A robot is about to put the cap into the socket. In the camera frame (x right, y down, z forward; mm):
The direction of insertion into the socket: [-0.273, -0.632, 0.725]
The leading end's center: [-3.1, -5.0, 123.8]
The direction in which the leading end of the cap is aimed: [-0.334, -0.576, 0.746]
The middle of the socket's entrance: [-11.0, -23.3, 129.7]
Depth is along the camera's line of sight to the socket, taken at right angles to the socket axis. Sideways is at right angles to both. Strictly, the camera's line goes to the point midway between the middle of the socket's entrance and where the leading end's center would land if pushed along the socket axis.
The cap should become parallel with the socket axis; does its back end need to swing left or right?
Left

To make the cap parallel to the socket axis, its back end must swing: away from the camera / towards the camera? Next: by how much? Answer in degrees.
2 degrees away

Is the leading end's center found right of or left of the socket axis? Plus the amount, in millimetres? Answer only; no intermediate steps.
0 mm

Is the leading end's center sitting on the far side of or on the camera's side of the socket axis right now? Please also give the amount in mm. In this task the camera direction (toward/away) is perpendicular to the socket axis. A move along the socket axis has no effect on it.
10 mm to the far side
